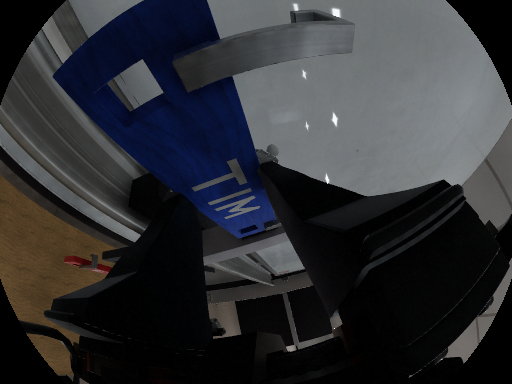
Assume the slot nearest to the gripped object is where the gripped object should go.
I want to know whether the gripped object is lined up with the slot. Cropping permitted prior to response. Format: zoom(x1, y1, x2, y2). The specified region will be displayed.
zoom(170, 60, 380, 270)
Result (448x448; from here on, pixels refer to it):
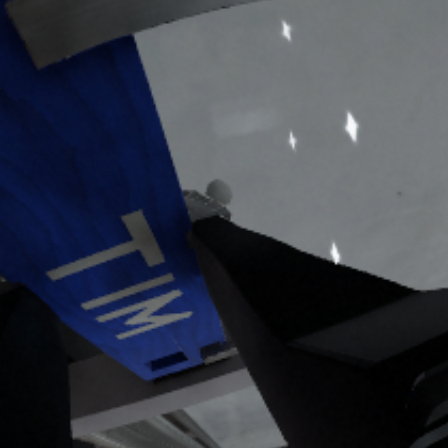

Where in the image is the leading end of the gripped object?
(184, 358)

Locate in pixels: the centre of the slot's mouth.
(185, 361)

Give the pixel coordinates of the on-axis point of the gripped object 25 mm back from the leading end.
(172, 342)

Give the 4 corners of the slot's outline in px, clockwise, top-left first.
(142, 363), (222, 337), (230, 359), (147, 385)

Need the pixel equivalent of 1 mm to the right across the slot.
2.1

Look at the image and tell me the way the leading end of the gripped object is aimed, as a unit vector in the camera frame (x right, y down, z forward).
[0.18, 0.41, 0.90]

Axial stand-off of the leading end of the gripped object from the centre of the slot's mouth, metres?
Unclear at this size: roughly 0.0130 to 0.0330 m. A closer look would help.

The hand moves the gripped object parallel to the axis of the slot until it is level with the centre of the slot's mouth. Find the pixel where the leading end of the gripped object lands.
(193, 371)

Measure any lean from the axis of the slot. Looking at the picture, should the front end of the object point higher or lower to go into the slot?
lower

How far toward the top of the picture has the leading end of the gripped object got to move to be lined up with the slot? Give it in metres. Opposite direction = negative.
0.0049

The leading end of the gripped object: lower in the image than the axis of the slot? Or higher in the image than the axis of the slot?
Lower

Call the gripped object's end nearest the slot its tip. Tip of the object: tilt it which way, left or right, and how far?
1.7° to the right

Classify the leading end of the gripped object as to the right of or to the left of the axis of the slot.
Right

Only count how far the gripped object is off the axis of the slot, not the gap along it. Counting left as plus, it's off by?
-3.8 mm
